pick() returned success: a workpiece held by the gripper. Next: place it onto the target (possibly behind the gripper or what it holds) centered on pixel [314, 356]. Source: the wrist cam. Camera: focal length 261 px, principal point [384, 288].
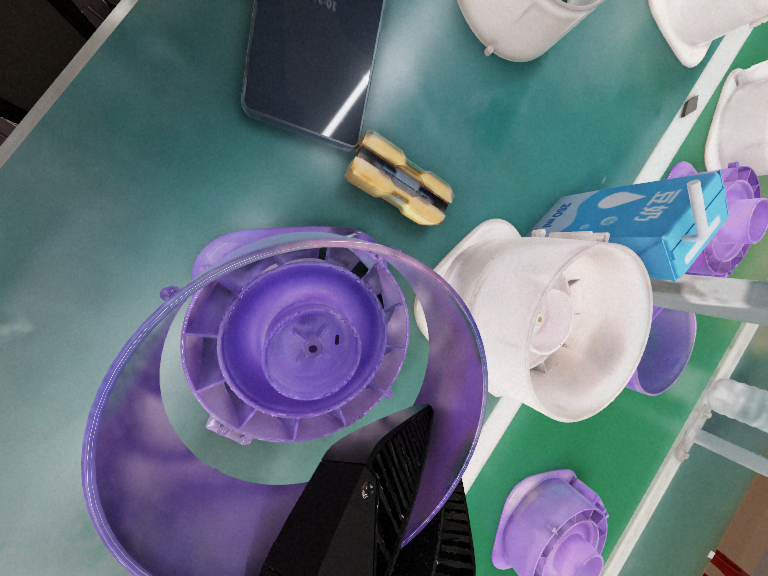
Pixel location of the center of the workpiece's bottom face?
[318, 365]
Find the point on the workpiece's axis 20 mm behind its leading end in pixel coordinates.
[324, 386]
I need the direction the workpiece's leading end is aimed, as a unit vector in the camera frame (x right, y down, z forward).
[-0.37, -0.14, 0.92]
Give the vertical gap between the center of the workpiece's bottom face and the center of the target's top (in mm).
10.2
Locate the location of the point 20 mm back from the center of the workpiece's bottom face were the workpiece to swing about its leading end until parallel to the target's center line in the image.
[323, 387]
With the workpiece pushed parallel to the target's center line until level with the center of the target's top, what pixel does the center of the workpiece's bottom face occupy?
[315, 357]
